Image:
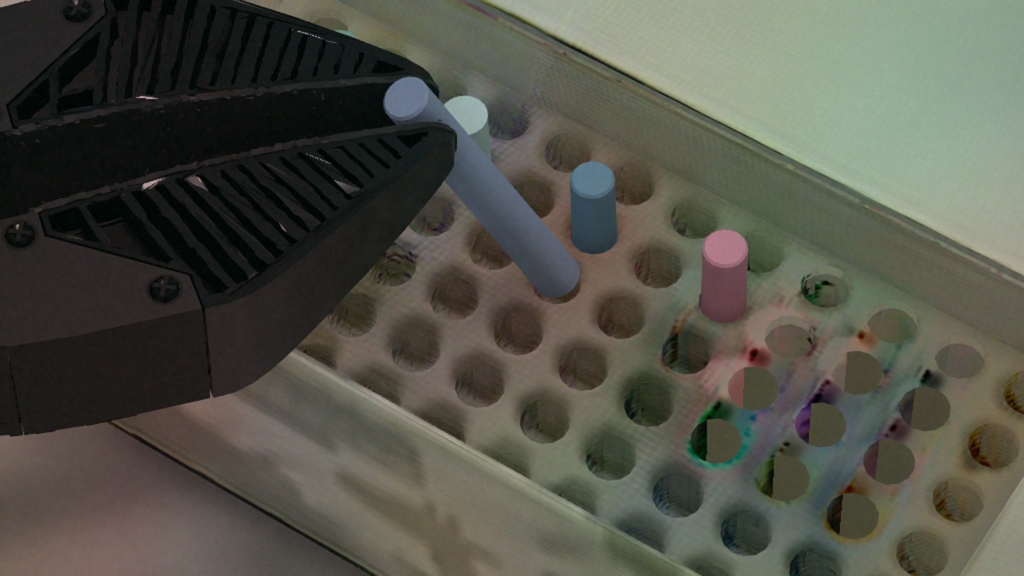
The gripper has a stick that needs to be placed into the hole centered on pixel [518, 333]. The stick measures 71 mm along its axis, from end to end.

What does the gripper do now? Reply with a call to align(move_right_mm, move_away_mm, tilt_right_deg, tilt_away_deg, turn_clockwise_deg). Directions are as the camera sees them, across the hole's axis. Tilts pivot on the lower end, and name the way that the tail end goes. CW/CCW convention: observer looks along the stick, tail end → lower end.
align(-7.5, -9.9, 19, 5, 0)

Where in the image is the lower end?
(557, 275)

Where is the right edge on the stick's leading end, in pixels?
(579, 270)

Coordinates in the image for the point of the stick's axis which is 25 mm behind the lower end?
(506, 216)

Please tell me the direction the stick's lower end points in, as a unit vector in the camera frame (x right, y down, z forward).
[0.36, 0.40, 0.84]

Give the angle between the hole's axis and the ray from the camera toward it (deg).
31

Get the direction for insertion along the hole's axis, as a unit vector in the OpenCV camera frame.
[0.04, 0.52, 0.85]

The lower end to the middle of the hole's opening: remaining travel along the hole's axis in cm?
0.3 cm

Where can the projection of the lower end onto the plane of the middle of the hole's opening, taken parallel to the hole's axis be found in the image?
(557, 283)

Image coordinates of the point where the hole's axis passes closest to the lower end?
(518, 326)
